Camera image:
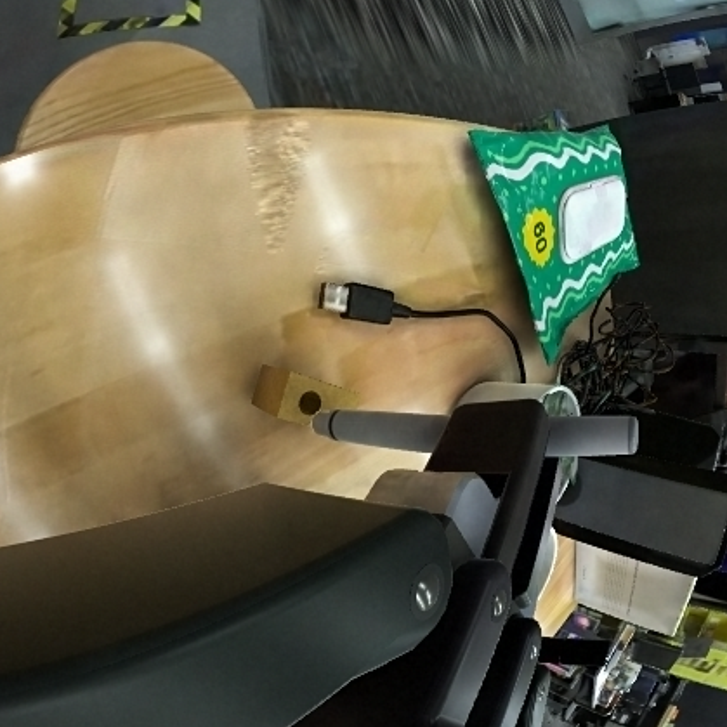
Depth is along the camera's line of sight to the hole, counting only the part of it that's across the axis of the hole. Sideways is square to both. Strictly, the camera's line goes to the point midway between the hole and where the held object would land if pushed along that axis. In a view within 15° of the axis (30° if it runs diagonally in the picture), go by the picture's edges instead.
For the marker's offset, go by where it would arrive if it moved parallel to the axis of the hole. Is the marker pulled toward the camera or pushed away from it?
pulled
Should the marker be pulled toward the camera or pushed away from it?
pushed
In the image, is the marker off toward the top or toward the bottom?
Bottom
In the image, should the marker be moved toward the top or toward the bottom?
Top
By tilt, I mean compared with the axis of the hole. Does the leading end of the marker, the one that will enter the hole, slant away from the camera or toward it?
toward
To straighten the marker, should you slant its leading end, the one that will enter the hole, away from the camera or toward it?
away
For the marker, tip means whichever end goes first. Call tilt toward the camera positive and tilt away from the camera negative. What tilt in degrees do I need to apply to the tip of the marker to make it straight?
-7°
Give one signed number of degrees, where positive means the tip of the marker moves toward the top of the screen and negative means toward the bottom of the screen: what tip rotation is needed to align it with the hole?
11
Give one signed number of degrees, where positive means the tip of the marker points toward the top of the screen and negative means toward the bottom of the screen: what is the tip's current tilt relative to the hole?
-11
